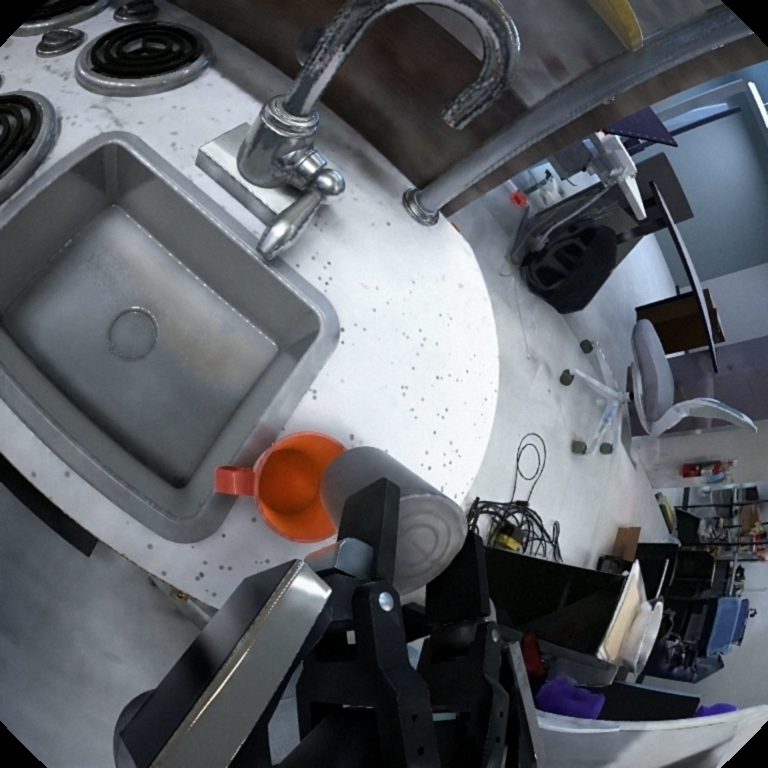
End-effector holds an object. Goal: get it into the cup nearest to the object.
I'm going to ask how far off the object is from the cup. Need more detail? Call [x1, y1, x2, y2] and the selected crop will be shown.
[250, 300, 580, 630]
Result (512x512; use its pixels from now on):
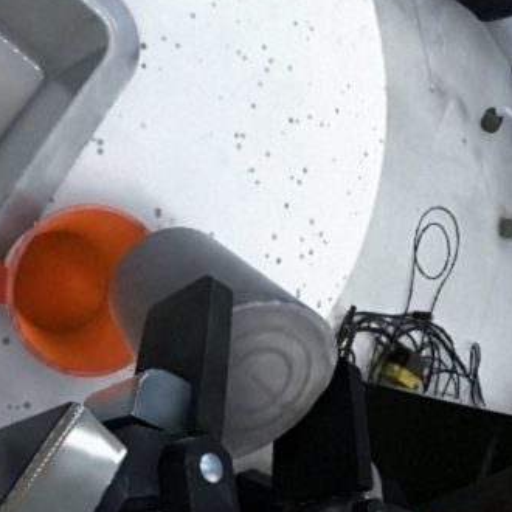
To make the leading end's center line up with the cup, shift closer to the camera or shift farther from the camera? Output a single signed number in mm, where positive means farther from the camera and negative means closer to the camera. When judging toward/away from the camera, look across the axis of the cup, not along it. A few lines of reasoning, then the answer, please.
Leading end at (172, 289), cup at (94, 292)
Gap along the axis ≈ 13.8 mm
Pushed straight in, it lands at (152, 286)
Its miss has a component of 56.0 px farther from the camera
Scale that way ≈ 2.7 px/mm
Offset = 56.0 / 2.7 = 20.7 mm
So: -20.7
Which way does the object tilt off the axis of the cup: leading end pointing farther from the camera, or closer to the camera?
Farther
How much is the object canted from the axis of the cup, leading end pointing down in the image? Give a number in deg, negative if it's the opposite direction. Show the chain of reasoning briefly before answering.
Leading end at (172, 289)
50 mm back along its center line: (238, 363)
If it were straight, that would be at (273, 306)
The difference has a component of 62.6 px down in the image
At about 4.0 px/mm, that's 62.6 / 4.0 = 15.6 mm
Its back end leans asin(15.6 / 50) = 18° that way, so its leading end points up in the image
So: -18
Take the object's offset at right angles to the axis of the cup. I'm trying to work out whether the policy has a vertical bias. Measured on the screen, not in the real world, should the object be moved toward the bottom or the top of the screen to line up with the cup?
Bottom
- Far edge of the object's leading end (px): (228, 303)
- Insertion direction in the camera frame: [-0.55, 0.16, 0.82]
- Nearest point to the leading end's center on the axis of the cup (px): (110, 296)
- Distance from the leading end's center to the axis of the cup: 21.7 mm
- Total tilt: 19°
